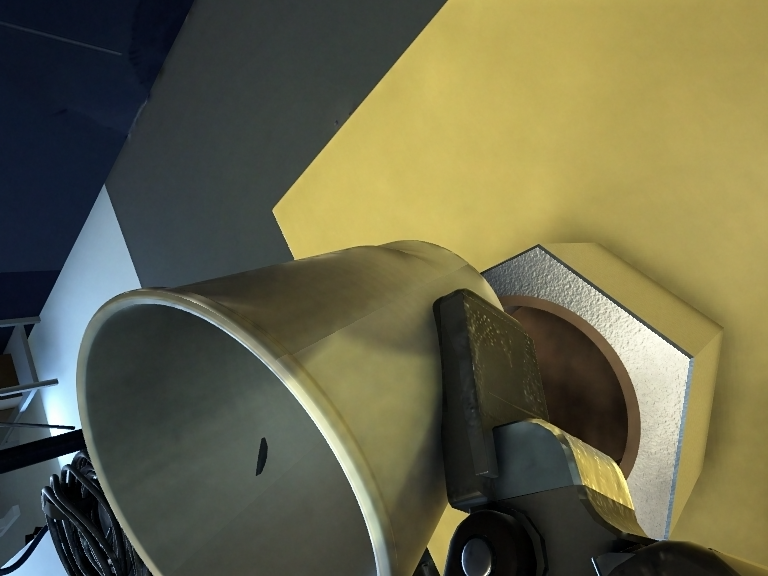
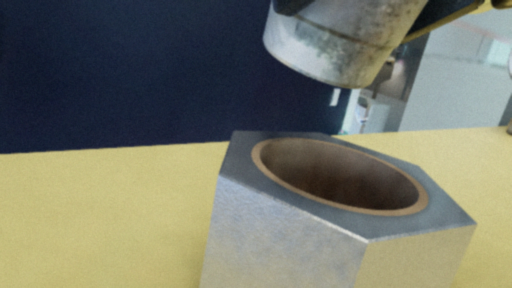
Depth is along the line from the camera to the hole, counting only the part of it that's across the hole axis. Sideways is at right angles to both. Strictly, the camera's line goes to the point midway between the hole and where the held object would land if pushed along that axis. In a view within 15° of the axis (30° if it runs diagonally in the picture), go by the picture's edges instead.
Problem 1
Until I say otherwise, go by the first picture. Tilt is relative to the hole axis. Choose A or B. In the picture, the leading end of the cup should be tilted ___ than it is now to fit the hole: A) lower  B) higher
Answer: A
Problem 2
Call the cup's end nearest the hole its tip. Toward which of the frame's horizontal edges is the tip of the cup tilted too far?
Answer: Toward the top edge
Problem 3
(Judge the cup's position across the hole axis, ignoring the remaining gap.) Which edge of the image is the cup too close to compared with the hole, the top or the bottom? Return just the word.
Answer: top
